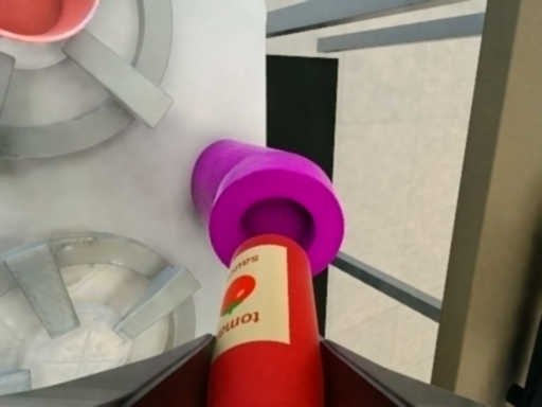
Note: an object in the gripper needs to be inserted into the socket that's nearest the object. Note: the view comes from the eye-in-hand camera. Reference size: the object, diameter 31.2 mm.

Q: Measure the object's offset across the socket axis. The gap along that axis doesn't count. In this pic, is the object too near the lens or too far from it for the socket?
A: Too near
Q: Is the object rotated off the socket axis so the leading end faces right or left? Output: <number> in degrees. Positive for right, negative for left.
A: +1.1
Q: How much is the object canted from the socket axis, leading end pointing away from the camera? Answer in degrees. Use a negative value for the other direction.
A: +0.5
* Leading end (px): (270, 266)
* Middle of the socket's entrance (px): (276, 232)
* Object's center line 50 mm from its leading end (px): (266, 372)
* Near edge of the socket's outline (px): (276, 196)
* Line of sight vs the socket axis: 30.2°
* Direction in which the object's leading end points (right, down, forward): [0.02, -0.43, 0.90]
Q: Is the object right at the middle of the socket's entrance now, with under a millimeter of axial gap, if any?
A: No
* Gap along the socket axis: 30.0 mm
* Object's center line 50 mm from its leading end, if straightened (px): (269, 373)
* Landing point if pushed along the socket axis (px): (270, 229)
